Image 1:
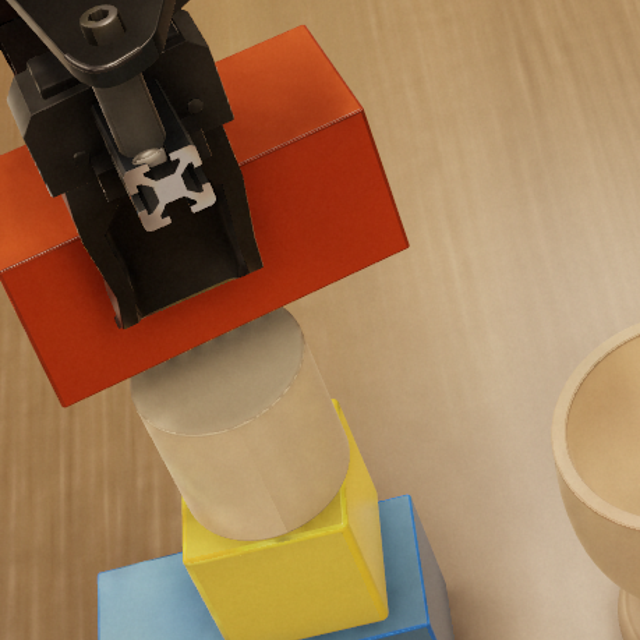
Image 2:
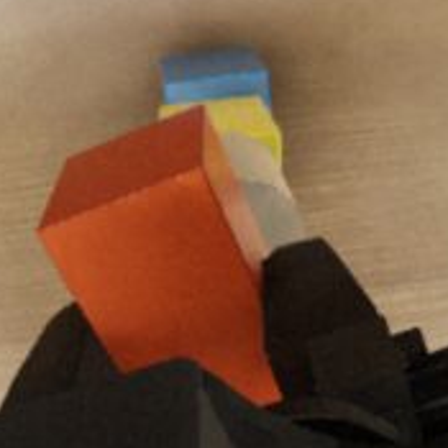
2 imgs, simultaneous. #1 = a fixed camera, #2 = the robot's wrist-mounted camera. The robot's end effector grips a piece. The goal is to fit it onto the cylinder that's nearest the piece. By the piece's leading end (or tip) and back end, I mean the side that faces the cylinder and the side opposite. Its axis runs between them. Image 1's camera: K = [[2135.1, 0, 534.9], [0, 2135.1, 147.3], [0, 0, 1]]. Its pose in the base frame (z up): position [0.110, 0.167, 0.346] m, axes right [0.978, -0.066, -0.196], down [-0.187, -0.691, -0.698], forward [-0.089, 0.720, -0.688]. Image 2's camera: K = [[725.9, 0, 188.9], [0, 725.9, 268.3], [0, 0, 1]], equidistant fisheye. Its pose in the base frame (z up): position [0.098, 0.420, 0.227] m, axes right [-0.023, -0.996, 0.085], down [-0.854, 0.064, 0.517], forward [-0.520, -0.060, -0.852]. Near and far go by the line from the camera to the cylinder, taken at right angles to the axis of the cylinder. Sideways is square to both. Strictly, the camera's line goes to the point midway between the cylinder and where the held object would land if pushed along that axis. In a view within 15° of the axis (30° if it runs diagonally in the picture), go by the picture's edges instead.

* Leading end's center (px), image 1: (213, 276)
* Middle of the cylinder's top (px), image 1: (216, 362)
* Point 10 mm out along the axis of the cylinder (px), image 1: (197, 323)
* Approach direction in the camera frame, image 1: [0.20, 0.70, 0.69]
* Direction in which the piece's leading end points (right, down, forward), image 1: [0.21, 0.76, 0.62]
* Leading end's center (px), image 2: (194, 257)
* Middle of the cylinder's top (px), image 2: (238, 241)
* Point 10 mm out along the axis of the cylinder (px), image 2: (245, 265)
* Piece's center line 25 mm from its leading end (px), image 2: (193, 330)
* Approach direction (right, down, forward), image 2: [-0.08, -0.52, 0.85]
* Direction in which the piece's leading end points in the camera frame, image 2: [0.01, -0.53, 0.85]
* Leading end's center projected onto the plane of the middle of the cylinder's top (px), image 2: (190, 236)
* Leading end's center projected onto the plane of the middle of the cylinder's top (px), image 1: (230, 312)
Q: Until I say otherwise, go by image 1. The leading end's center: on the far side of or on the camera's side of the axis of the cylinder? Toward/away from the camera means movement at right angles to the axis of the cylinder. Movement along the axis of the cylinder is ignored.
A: Far side
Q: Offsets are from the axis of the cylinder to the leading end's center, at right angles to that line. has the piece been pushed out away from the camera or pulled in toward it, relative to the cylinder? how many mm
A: pushed out away from the camera, 9 mm
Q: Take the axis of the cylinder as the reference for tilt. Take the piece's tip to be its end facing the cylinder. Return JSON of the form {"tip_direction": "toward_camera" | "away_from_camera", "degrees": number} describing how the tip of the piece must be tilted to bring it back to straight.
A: {"tip_direction": "away_from_camera", "degrees": 5.3}
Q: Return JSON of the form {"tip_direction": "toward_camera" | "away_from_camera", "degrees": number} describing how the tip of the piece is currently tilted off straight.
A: {"tip_direction": "toward_camera", "degrees": 5.3}
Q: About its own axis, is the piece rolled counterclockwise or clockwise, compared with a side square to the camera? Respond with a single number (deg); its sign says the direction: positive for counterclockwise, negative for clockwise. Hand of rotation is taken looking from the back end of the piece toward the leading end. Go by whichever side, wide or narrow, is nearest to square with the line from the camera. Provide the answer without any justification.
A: +3.1
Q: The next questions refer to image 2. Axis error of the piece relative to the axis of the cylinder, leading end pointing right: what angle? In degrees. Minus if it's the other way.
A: +5.5
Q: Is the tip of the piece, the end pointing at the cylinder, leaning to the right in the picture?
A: Yes
